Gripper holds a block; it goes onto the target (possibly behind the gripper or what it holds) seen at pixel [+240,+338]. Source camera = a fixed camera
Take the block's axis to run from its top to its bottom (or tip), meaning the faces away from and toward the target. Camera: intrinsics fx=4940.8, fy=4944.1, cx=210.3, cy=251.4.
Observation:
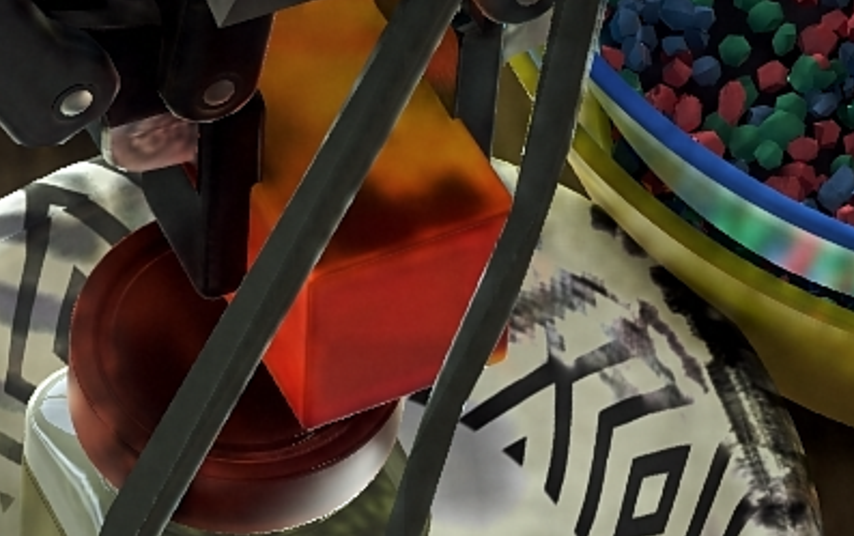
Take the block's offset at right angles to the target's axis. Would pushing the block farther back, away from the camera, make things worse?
Yes
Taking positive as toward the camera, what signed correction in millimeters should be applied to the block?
+11.8 mm
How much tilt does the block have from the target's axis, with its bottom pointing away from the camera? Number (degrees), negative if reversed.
-4
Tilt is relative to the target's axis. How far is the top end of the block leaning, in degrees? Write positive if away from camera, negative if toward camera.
+4°
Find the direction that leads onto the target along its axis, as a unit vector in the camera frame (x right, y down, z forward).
[-0.06, 0.58, 0.81]
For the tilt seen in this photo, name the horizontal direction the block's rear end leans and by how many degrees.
Left, 3°
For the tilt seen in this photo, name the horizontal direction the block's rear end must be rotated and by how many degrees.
Right, 3°
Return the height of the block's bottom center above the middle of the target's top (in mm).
8.2 mm
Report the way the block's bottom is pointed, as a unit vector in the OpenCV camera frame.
[-0.01, 0.65, 0.76]
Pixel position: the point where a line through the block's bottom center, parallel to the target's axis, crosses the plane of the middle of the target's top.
(300, 270)
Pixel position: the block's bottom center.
(305, 233)
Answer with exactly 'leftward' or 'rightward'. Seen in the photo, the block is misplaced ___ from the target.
rightward
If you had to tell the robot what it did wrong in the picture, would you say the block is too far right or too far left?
I'd say it's too far right.
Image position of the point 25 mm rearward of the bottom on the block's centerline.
(311, 102)
